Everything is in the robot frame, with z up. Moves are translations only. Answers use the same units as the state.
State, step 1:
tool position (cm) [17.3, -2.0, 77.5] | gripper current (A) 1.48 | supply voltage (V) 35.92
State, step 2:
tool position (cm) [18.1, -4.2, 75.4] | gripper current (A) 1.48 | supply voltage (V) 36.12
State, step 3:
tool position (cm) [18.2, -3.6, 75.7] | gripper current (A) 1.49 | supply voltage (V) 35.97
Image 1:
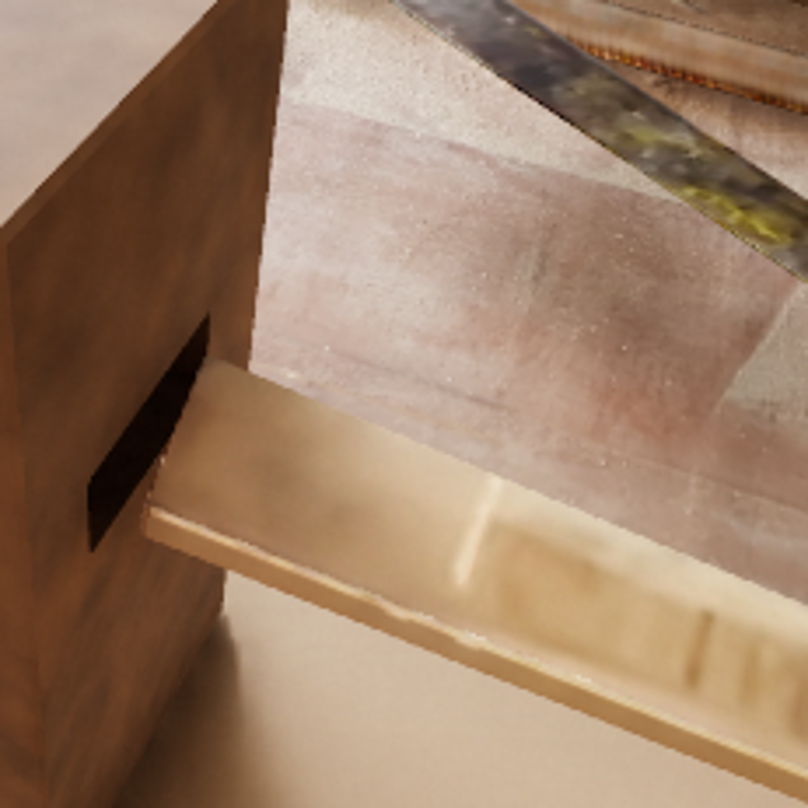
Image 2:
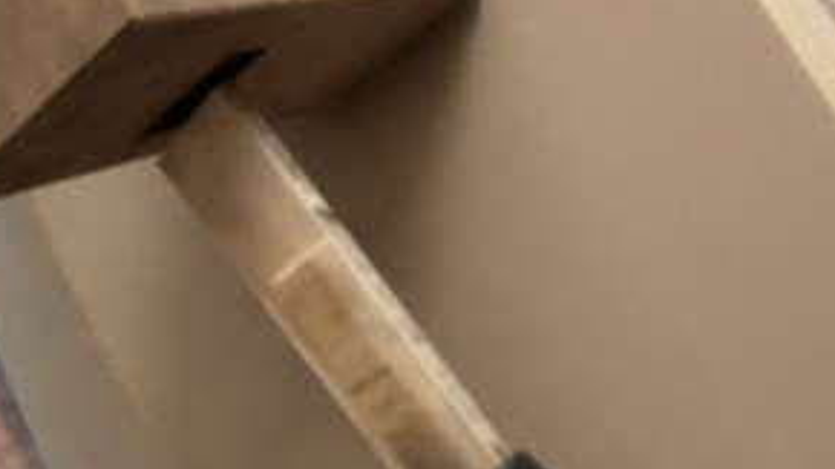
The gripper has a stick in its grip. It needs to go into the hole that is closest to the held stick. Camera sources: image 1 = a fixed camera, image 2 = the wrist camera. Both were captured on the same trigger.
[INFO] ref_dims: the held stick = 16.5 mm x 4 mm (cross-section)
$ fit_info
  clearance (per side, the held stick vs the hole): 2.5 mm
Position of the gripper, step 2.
[18.1, -4.2, 75.4]
